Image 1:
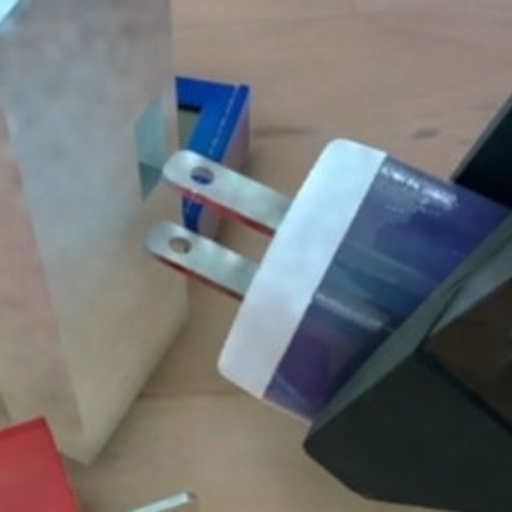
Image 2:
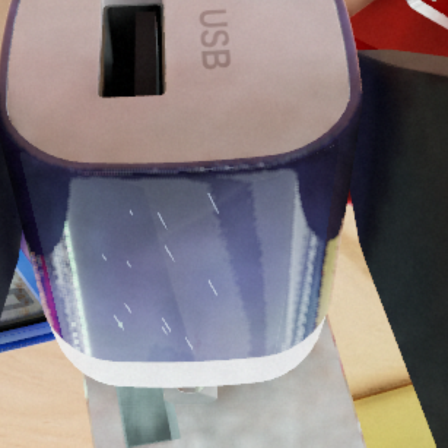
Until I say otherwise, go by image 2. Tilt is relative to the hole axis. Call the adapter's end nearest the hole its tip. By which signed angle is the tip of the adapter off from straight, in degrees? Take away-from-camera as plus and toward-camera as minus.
-10°

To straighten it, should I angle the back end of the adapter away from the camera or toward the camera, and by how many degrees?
Toward the camera, 10 degrees

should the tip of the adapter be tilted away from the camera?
yes

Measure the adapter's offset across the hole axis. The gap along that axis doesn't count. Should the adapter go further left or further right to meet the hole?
left

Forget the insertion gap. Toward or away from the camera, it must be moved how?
Toward the camera

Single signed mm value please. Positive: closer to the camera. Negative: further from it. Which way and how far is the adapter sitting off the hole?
-4

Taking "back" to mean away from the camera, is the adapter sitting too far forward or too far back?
too far back

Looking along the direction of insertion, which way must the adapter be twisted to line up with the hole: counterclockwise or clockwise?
counterclockwise

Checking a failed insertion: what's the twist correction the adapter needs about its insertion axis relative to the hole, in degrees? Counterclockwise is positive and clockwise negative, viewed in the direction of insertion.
10°

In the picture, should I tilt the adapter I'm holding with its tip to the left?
Yes

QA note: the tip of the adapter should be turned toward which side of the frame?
Left

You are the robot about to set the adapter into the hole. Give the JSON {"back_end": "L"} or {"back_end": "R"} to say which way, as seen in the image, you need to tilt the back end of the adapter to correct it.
{"back_end": "R"}
